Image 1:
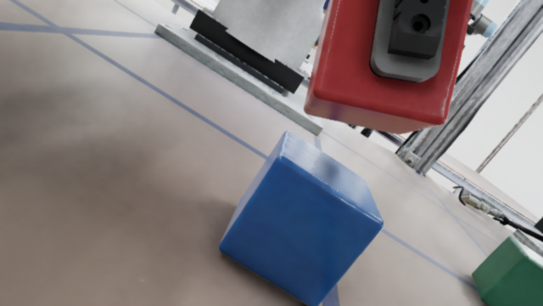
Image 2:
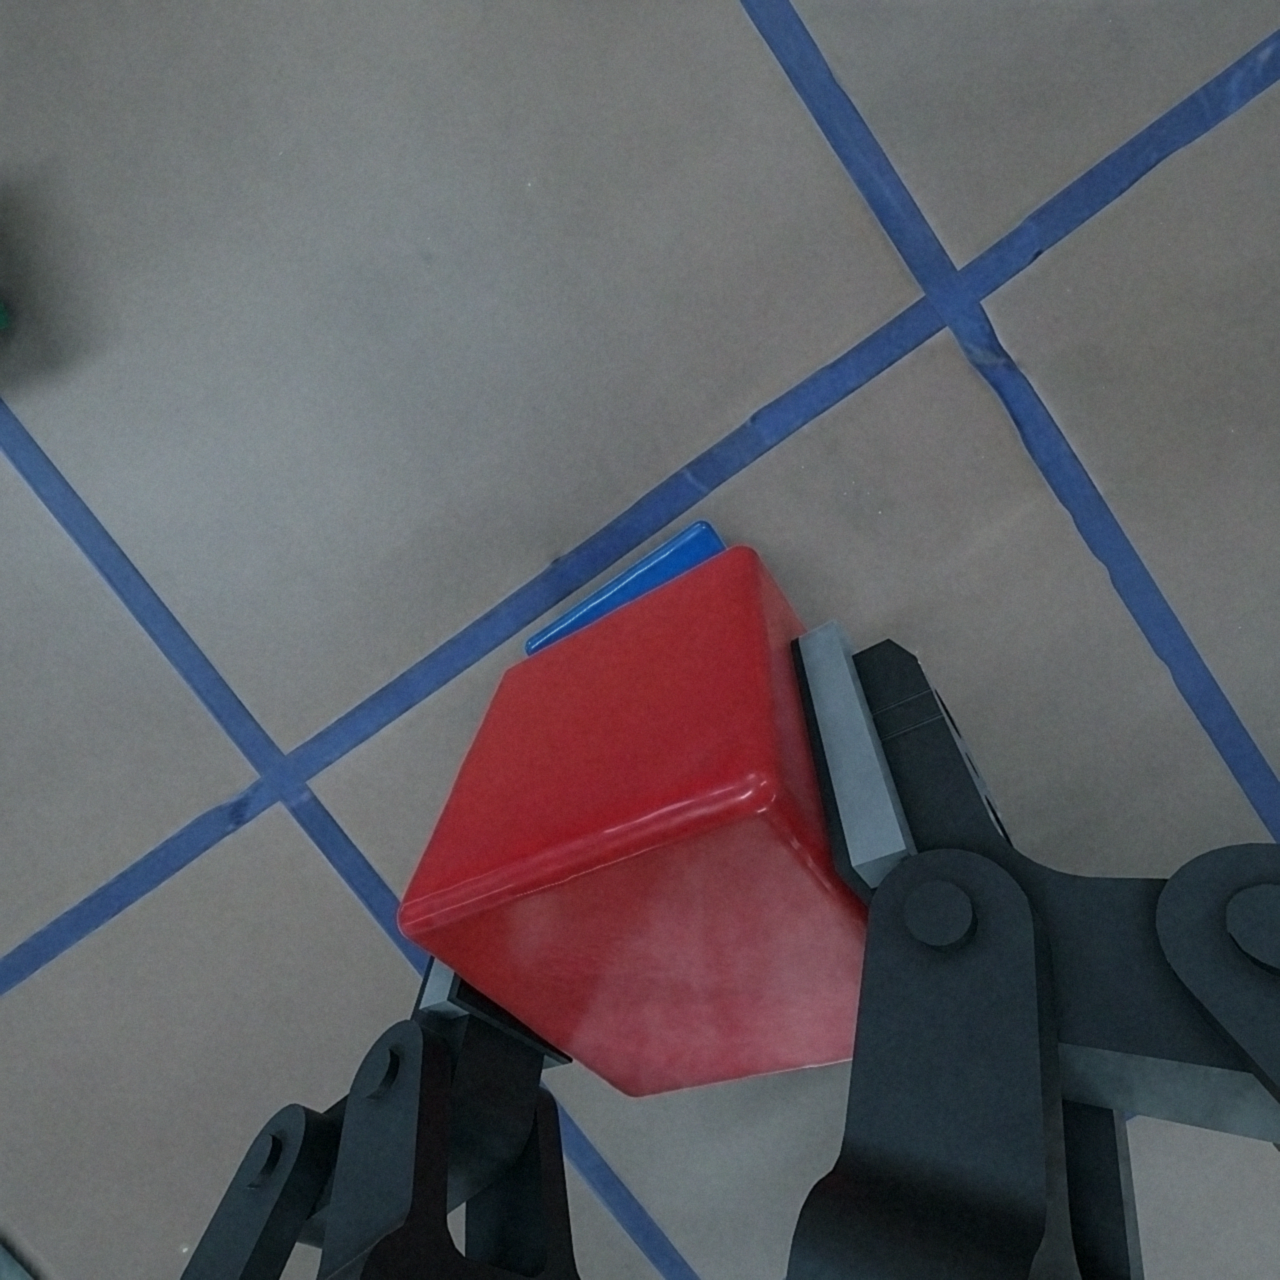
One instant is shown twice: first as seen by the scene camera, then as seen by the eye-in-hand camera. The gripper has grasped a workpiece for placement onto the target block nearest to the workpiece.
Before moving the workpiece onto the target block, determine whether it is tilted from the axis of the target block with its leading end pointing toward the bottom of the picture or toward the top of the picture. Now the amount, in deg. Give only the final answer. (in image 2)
27° up

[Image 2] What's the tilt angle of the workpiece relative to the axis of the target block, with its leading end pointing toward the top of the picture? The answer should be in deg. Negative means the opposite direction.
27
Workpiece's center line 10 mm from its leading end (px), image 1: (368, 96)
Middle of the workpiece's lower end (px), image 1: (363, 119)
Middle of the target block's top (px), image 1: (330, 168)
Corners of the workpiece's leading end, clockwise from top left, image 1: (312, 96), (447, 126), (400, 136), (302, 114)
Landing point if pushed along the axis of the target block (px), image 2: (686, 678)

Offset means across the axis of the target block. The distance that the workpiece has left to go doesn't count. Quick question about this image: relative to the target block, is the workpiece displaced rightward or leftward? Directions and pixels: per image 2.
It's displaced rightward.

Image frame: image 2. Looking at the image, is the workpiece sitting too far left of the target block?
No
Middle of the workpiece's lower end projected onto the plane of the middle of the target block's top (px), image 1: (327, 168)
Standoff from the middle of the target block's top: 2.6 cm
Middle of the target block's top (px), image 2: (675, 678)
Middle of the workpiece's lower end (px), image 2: (692, 706)
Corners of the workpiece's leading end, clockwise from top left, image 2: (502, 667), (746, 533), (880, 745), (654, 829)
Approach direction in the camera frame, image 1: [-0.52, 0.80, 0.29]

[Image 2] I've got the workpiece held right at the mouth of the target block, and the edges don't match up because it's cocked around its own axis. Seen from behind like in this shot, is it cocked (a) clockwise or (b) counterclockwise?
a

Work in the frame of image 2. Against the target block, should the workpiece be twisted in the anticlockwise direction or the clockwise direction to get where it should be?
anticlockwise
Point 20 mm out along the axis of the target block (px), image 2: (678, 698)
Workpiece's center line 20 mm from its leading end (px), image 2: (688, 792)

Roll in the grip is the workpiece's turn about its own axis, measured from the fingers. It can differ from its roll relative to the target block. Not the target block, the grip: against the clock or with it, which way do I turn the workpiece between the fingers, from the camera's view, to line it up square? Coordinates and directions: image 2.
against

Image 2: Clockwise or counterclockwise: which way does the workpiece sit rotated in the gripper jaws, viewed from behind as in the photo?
Clockwise
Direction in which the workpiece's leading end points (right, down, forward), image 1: [-0.22, 0.98, -0.02]
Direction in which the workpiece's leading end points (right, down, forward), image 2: [0.10, -0.56, 0.82]

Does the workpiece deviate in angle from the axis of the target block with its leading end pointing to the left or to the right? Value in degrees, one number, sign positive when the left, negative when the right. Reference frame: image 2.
-4

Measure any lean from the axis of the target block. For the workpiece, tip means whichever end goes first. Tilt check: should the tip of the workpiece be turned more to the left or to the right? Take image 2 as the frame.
left
